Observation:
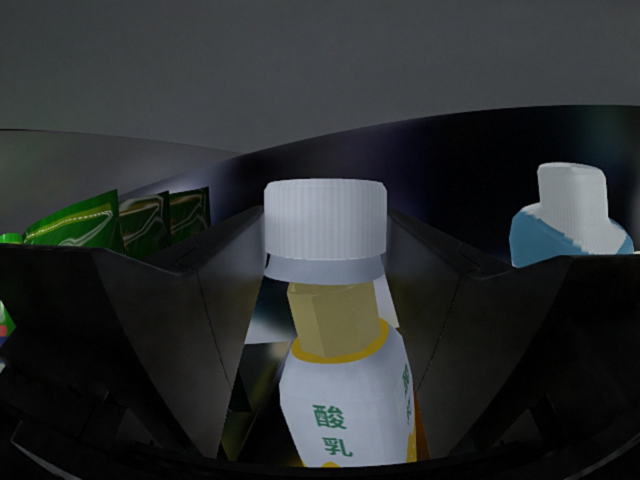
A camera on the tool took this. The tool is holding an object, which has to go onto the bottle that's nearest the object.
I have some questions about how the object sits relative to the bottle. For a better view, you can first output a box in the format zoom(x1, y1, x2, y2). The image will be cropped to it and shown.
zoom(220, 180, 470, 430)
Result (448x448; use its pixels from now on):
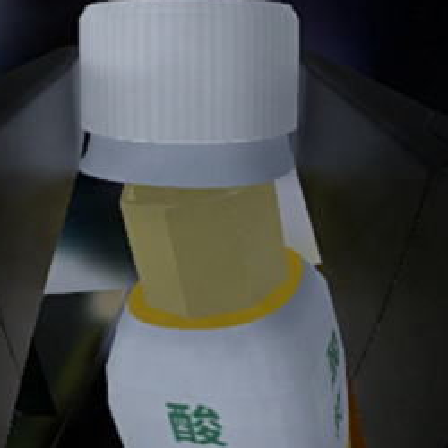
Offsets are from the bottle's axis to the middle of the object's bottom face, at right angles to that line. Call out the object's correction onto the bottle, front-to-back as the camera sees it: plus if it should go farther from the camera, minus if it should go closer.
+12 mm
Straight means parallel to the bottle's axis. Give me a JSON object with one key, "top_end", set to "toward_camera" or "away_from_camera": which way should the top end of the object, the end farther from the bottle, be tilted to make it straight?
{"top_end": "toward_camera"}
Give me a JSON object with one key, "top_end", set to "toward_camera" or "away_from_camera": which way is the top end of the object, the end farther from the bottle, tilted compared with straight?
{"top_end": "away_from_camera"}
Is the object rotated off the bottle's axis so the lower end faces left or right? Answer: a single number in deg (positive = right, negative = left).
-11.5
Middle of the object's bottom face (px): (189, 161)
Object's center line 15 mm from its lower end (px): (189, 74)
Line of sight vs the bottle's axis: 72.7 deg
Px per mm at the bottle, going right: 5.1
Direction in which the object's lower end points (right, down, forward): [0.00, 0.99, 0.11]
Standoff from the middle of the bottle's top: 7 mm
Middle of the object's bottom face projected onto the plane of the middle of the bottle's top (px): (196, 197)
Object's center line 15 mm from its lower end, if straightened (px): (171, 76)
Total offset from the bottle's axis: 12 mm
